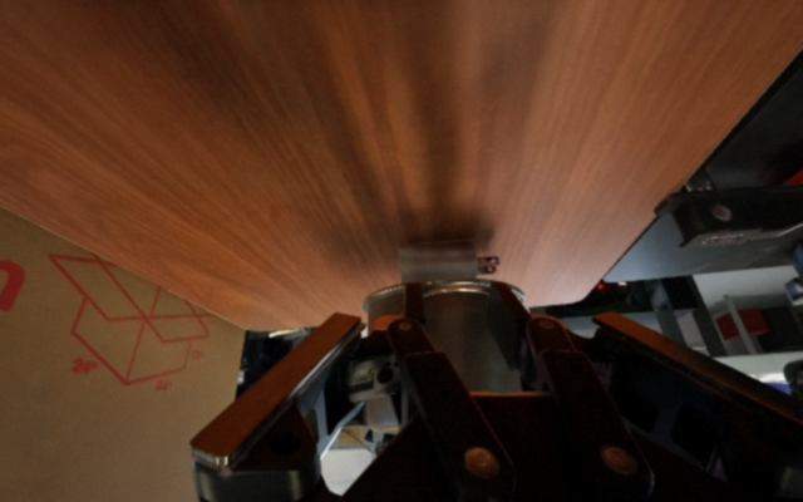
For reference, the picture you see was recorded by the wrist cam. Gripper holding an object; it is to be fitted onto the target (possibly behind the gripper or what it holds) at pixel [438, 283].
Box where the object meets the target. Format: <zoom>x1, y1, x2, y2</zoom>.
<zoom>320, 170, 560, 410</zoom>
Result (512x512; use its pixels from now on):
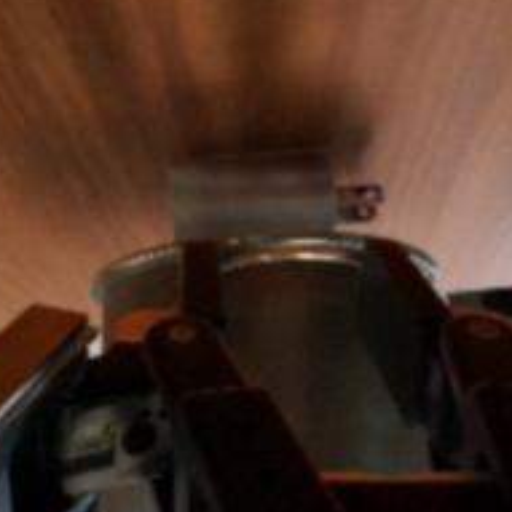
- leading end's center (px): (260, 283)
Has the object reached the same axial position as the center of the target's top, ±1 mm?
no
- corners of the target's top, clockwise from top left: (170, 228), (339, 215), (328, 254), (177, 265)
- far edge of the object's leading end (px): (264, 319)
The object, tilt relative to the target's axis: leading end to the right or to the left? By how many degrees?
right, 2°
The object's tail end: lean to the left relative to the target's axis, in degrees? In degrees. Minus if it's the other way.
2
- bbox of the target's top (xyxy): [170, 215, 339, 265]
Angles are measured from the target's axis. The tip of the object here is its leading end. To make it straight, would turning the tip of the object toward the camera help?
No
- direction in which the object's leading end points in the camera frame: [-0.03, -0.92, 0.39]
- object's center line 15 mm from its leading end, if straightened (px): (265, 334)
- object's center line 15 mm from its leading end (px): (263, 336)
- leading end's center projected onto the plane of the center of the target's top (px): (254, 234)
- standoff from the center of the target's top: 15.3 mm
